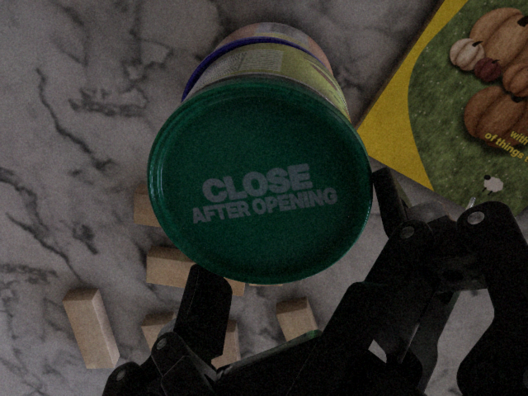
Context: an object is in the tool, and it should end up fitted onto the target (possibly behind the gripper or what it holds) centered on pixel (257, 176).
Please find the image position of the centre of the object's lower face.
[259, 187]
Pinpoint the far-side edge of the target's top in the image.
[244, 260]
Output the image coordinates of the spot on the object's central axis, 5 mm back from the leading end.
[257, 193]
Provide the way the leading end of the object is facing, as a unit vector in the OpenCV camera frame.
[0.12, -0.49, 0.86]
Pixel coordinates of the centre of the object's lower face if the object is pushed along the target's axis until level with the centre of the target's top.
[260, 175]
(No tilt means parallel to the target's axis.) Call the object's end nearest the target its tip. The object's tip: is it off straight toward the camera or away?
Toward, by 2°.
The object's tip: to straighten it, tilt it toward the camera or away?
Away, by 2°.
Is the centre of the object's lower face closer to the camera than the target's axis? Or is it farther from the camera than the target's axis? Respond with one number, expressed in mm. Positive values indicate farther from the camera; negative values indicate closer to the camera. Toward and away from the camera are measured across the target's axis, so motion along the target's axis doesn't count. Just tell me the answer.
-0.6
